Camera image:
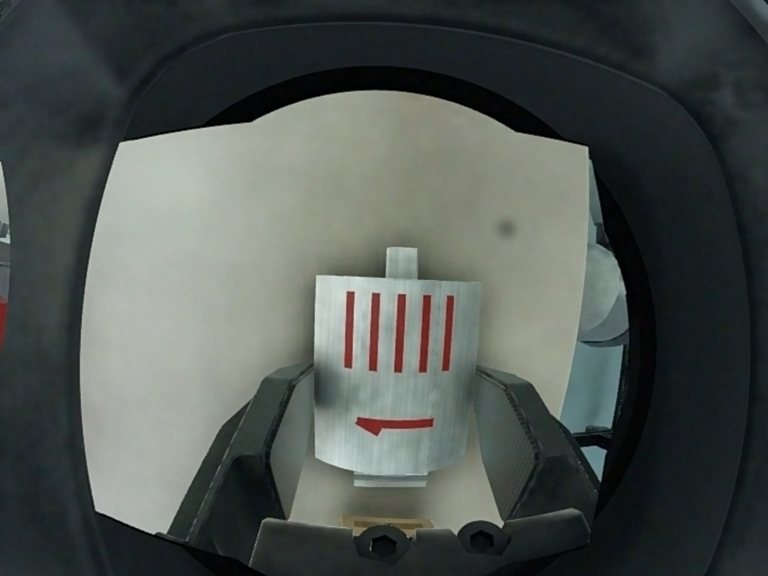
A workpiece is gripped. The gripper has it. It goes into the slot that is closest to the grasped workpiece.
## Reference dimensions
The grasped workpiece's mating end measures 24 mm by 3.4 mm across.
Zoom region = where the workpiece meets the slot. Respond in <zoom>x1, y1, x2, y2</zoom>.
<zoom>250, 166, 660, 576</zoom>
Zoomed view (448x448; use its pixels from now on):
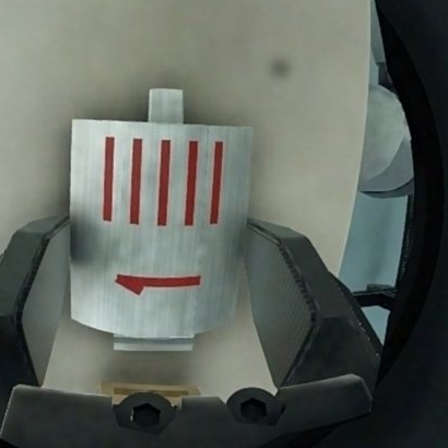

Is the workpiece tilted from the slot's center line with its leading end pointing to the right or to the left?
Right

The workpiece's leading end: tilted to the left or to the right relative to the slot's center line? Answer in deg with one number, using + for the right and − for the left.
5

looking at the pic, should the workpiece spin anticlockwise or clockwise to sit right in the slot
anticlockwise

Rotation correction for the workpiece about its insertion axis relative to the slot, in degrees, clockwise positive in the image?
-4

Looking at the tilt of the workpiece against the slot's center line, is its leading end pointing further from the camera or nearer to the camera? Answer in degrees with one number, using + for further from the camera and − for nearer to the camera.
8

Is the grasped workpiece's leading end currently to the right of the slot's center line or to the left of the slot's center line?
Left

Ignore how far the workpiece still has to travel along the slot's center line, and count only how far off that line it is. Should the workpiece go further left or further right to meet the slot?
right

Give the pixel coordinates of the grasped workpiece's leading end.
[152, 348]

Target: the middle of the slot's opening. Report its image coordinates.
[152, 393]

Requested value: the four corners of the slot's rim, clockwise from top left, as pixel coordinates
[114, 387], [186, 390], [189, 397], [114, 394]

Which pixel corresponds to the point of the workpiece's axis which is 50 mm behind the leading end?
[162, 192]

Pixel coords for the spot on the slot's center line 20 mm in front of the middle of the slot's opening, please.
[162, 342]

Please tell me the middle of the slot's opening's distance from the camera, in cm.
12.8 cm

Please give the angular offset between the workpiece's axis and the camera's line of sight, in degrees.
55°

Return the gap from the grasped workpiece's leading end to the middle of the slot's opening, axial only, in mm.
17.3 mm

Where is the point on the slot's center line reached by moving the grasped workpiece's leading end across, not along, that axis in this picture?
[160, 349]
